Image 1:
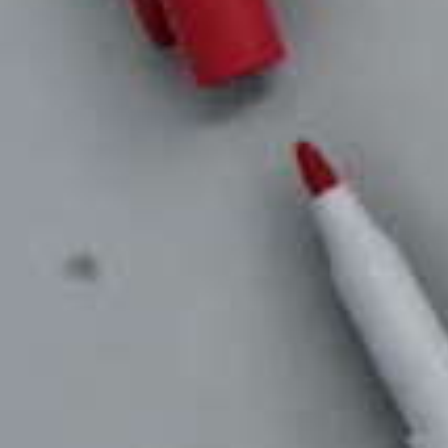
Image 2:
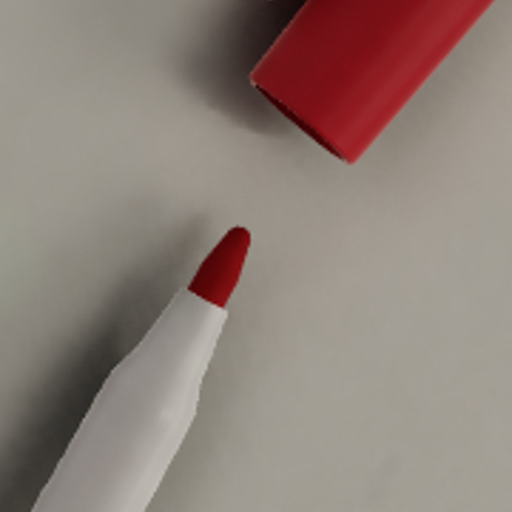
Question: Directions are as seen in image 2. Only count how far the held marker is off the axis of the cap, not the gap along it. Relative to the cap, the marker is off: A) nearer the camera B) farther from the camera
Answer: B

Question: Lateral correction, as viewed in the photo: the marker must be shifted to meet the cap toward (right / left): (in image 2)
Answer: Left

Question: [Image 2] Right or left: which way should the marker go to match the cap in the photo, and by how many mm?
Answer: Left, 1.9 mm

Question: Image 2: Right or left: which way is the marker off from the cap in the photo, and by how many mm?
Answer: Right, 1.9 mm

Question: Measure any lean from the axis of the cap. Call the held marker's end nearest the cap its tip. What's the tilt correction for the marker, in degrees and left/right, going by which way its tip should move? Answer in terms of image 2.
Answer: 11° right
